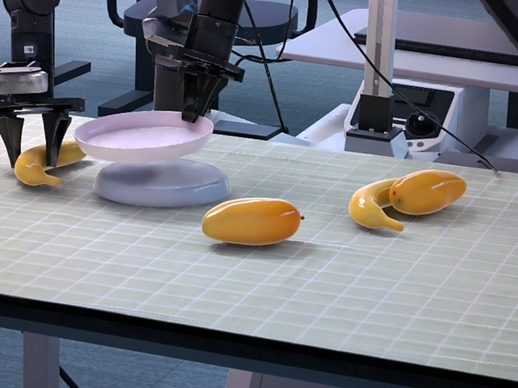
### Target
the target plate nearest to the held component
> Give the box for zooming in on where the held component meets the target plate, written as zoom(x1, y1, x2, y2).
zoom(40, 0, 330, 290)
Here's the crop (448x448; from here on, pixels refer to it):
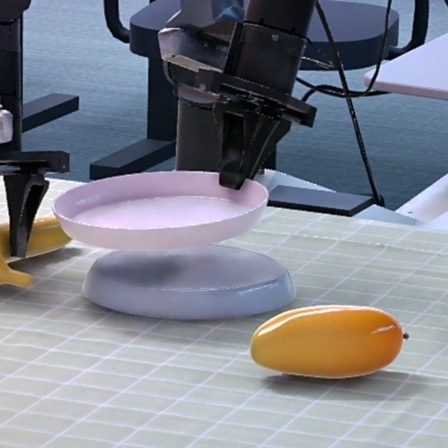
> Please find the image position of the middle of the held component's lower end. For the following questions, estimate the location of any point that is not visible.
(162,224)
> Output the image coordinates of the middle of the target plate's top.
(189,265)
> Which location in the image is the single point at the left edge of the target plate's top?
(93,263)
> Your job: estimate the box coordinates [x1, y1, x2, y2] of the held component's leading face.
[64, 198, 258, 251]
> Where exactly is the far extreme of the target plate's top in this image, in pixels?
(189,241)
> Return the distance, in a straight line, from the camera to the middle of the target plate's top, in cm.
249.2 cm
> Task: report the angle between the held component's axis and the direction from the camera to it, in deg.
74.3°
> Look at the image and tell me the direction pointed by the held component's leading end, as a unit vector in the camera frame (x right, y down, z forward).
[0.04, 0.95, 0.30]
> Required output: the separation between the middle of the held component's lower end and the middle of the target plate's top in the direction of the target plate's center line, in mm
40 mm
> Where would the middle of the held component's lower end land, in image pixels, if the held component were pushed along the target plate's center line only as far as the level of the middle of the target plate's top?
(161,269)
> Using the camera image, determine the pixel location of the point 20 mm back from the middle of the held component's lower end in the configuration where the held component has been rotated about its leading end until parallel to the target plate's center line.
(162,201)
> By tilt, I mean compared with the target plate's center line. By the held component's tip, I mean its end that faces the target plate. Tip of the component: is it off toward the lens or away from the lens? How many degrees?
Away from the lens, 1.7°
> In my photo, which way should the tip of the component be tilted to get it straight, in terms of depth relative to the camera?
Toward the camera
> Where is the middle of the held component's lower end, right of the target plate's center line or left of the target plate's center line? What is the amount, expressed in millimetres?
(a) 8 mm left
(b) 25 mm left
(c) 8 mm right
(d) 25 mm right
b
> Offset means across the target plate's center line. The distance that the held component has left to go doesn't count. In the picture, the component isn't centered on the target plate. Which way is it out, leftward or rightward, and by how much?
Leftward, 25 mm
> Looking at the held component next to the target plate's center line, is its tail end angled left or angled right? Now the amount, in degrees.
left, 4.2°
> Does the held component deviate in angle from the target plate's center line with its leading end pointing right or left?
right
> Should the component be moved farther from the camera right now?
Yes
